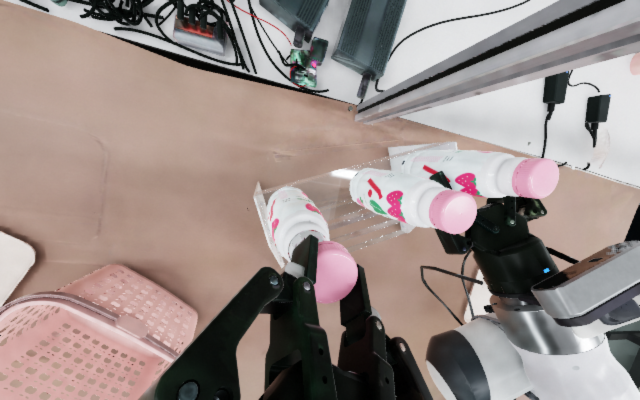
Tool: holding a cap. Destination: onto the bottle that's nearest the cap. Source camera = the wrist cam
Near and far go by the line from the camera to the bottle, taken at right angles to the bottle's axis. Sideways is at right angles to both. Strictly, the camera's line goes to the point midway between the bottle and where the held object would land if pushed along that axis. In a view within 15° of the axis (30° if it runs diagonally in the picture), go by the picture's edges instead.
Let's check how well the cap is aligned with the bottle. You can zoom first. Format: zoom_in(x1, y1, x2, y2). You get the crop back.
zoom_in(270, 210, 370, 310)
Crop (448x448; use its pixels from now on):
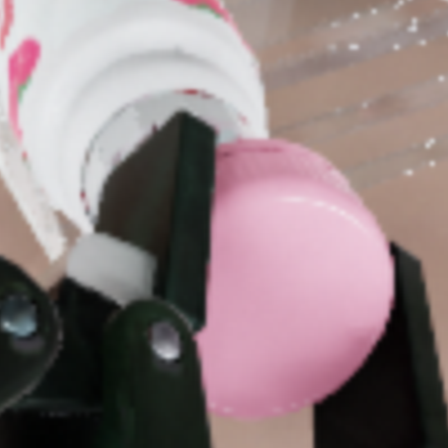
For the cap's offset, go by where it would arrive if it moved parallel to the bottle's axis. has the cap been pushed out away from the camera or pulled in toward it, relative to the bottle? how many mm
pushed out away from the camera, 3.4 mm
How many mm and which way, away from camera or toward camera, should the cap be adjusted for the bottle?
3.4 mm toward the camera.
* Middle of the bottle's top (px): (187, 206)
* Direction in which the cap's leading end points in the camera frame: [-0.23, -0.22, 0.95]
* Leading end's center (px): (245, 253)
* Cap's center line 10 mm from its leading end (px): (262, 286)
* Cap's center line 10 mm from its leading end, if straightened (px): (262, 283)
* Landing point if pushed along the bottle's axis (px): (220, 207)
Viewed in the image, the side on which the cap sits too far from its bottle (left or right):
Right
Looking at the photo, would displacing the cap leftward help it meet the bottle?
Yes
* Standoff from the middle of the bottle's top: 17.8 mm
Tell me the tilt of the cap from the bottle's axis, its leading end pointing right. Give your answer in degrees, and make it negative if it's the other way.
1
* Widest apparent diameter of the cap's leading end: 248 px
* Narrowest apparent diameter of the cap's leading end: 214 px
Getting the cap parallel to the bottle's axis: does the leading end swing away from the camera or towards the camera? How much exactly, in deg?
2 degrees away
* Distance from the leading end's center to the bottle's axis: 6.2 mm
